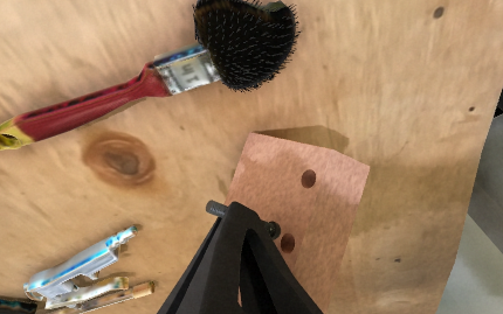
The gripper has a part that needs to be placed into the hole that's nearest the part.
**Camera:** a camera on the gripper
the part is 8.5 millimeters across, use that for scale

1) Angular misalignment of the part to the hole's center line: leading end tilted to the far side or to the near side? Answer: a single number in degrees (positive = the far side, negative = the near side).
-2
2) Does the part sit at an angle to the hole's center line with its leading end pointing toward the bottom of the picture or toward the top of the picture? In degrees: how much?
6° down
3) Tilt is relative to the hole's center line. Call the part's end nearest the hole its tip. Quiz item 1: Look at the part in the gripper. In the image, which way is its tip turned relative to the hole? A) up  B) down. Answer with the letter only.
B
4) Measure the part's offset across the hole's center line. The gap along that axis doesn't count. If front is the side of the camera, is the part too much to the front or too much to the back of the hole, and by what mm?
Too much to the front, 4 mm.
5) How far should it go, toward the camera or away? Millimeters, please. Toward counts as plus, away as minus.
-4 mm
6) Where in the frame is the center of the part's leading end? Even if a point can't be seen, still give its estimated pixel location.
[276, 232]
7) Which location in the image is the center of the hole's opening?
[287, 243]
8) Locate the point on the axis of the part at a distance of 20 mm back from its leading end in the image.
[245, 220]
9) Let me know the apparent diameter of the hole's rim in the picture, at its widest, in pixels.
21
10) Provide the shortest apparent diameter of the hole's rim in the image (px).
14
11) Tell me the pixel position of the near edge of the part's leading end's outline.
[282, 233]
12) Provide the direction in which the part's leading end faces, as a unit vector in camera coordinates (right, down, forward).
[0.78, 0.44, 0.45]
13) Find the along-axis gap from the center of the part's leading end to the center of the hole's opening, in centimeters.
1.2
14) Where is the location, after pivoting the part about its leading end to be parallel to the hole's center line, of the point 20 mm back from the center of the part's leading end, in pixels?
[245, 225]
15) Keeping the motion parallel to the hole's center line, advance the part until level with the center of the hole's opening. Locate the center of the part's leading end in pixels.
[293, 235]
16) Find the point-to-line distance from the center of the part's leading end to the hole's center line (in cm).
0.5
